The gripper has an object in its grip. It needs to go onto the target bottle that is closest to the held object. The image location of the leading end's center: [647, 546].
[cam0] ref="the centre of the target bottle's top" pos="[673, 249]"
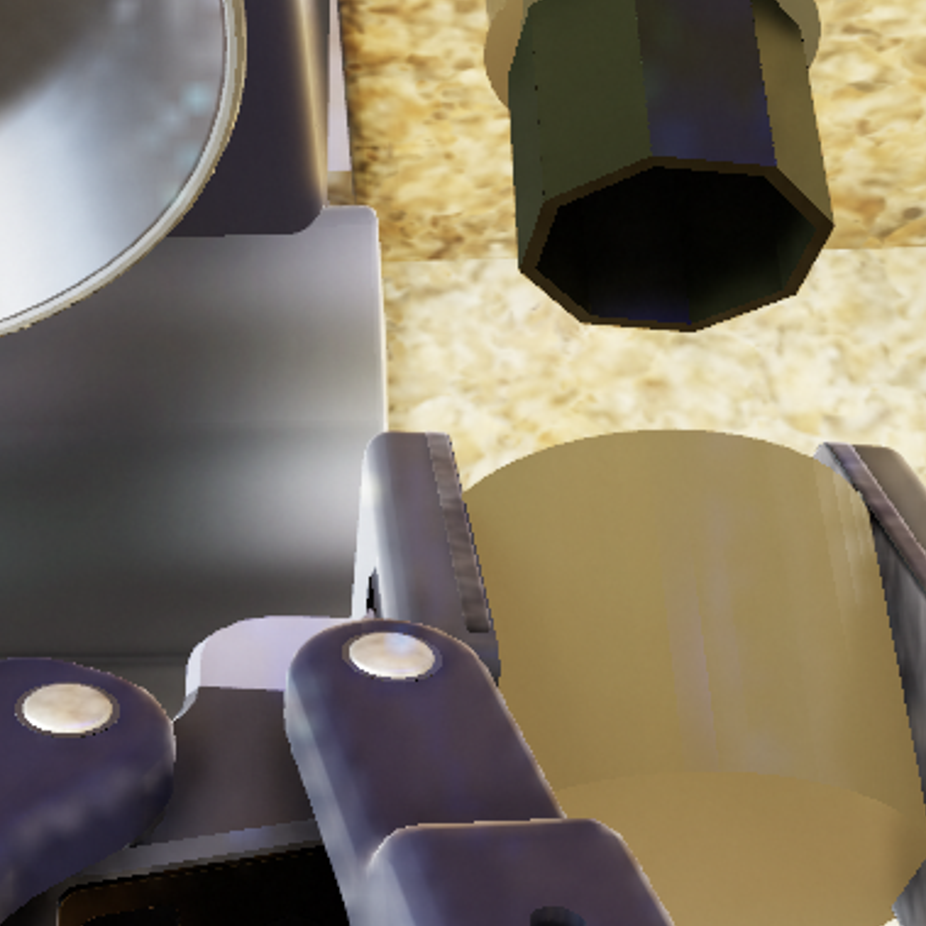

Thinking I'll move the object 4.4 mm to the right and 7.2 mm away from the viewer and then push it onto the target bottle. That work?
No. Swing the object's back end 3.7° away from the viewer, pivoting on its leading end. Then make that move, and push it straight on.
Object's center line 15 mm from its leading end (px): [668, 732]
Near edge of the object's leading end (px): [631, 424]
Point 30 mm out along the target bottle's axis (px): [709, 565]
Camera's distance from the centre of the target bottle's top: 18.2 cm
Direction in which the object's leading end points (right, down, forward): [0.04, -0.76, 0.65]

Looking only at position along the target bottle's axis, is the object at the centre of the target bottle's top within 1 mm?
No
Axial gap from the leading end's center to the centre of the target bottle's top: 31.8 mm
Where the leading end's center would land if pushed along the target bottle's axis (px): [614, 204]
